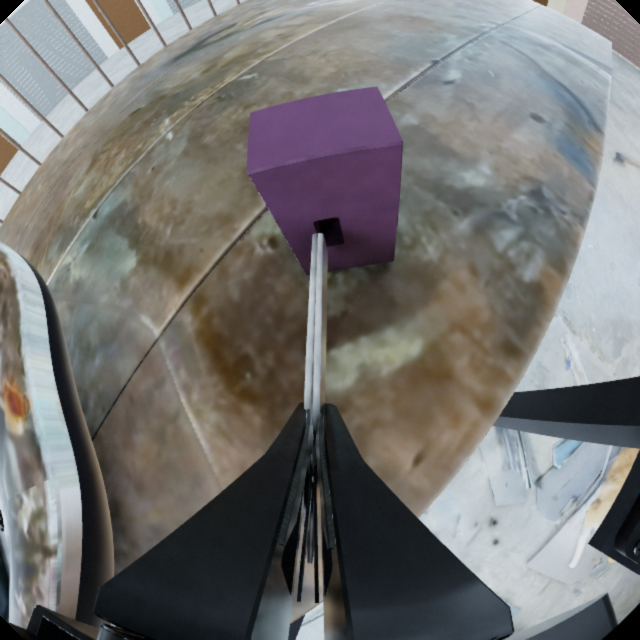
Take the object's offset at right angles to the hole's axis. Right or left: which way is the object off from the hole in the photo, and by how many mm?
Left, 4.0 mm

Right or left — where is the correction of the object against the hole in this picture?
Right

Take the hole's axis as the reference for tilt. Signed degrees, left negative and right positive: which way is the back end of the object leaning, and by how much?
-8°

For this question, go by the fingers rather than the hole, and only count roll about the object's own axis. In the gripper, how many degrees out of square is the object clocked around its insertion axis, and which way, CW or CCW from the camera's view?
8° CCW
